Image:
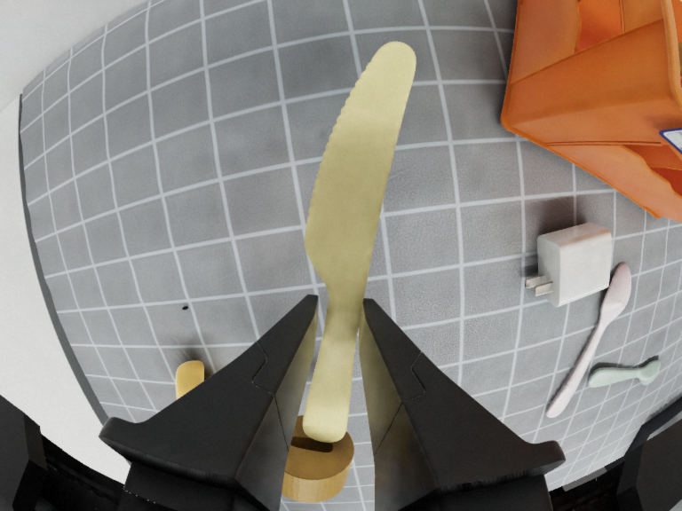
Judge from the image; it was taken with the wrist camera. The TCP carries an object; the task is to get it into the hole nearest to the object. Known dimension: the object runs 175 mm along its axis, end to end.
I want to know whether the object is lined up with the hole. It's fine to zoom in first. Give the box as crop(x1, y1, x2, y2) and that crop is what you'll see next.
crop(190, 270, 390, 470)
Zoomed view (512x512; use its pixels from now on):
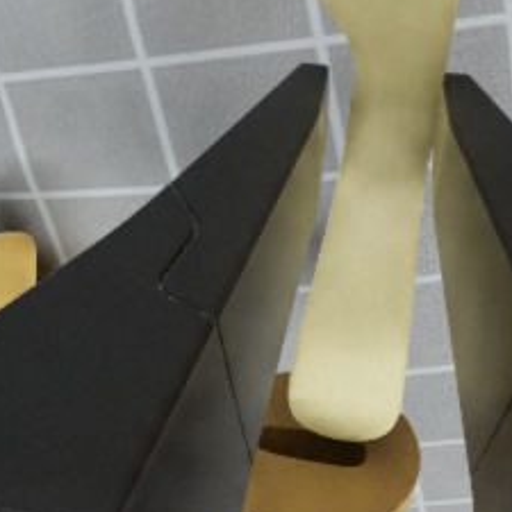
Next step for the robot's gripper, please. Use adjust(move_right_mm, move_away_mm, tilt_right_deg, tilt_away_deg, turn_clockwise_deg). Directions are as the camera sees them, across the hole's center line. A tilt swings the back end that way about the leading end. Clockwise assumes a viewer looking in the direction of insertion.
adjust(-5.7, -1.9, 0, 8, 0)
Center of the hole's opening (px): [310, 446]
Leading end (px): [339, 434]
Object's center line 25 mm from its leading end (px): [349, 369]
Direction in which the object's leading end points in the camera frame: [-0.12, 0.91, 0.40]
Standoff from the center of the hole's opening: 2.7 mm
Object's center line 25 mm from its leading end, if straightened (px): [349, 356]
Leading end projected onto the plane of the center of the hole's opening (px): [338, 442]
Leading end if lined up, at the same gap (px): [310, 438]
